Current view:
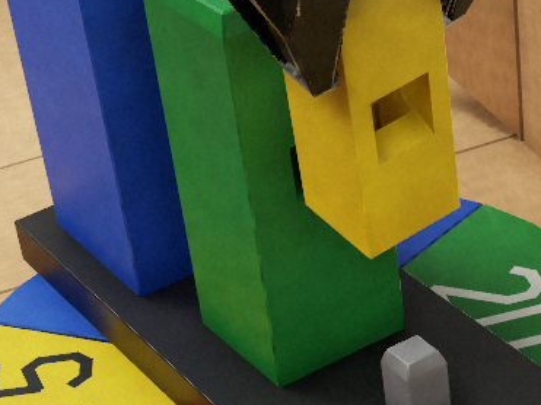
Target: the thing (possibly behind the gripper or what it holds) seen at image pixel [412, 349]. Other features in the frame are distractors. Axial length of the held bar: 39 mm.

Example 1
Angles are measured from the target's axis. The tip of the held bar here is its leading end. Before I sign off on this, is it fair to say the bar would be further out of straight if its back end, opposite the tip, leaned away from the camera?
No
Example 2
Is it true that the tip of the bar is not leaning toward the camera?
Yes
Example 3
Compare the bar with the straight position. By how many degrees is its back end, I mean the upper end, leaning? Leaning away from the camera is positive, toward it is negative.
-10°
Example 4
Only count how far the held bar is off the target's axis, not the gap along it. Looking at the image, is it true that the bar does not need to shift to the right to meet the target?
No
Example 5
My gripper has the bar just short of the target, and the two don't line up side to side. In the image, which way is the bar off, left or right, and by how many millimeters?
Left, 2 mm
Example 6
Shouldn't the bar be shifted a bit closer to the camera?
No
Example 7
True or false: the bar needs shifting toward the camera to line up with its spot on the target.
False
